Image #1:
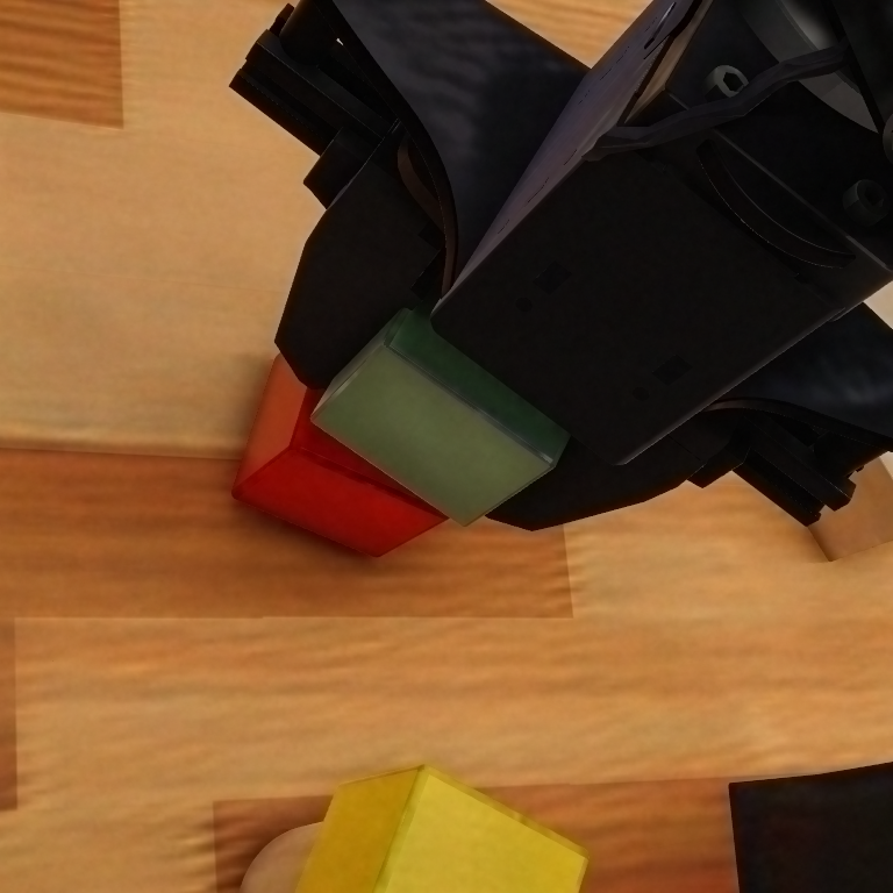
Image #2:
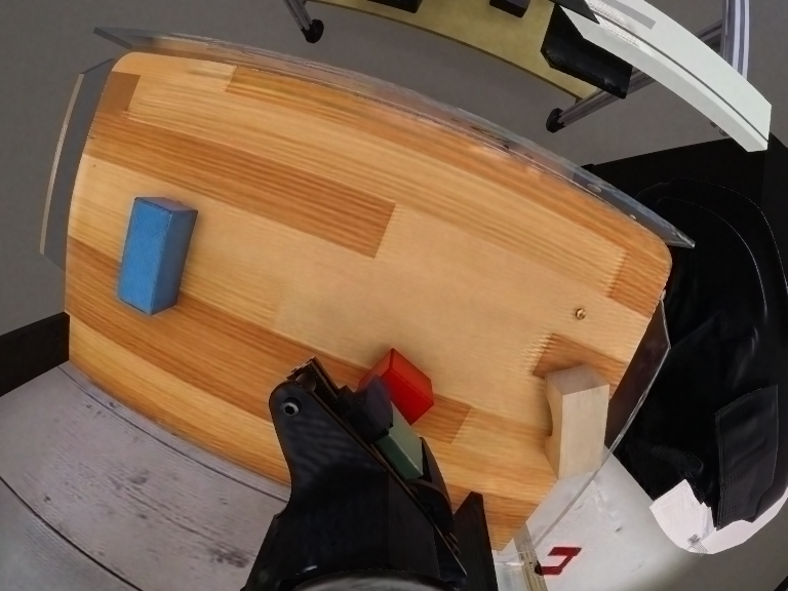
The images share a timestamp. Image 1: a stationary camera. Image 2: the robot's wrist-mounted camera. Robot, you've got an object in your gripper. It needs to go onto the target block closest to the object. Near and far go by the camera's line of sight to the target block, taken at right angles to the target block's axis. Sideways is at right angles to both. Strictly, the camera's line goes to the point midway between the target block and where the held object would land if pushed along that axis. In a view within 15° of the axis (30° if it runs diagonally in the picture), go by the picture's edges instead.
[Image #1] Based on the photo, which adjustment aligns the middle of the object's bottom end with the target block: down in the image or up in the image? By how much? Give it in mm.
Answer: Up, 2.5 mm
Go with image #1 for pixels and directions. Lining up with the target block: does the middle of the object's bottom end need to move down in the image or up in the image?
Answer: Up
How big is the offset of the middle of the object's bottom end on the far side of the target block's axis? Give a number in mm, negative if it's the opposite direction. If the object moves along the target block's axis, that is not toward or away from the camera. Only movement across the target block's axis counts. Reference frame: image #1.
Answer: -6.9
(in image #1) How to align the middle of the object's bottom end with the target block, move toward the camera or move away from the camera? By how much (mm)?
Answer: Away, 6.9 mm
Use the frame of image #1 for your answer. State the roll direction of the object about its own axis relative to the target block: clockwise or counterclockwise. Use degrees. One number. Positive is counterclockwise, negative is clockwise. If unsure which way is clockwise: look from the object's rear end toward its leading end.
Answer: -13.6
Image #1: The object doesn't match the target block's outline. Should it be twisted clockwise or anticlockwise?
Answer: anticlockwise
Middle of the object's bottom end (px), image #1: [427, 403]
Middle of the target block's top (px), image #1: [395, 407]
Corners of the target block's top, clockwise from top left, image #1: [338, 294], [492, 367], [453, 520], [290, 450]
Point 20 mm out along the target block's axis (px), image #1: [450, 367]
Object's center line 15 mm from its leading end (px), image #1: [470, 366]
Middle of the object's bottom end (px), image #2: [378, 433]
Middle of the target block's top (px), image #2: [393, 405]
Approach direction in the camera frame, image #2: [0.03, -0.21, 0.98]
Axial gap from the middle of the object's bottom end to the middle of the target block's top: 19.4 mm
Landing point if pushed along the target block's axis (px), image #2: [380, 412]
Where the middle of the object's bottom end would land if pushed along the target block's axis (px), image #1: [374, 440]
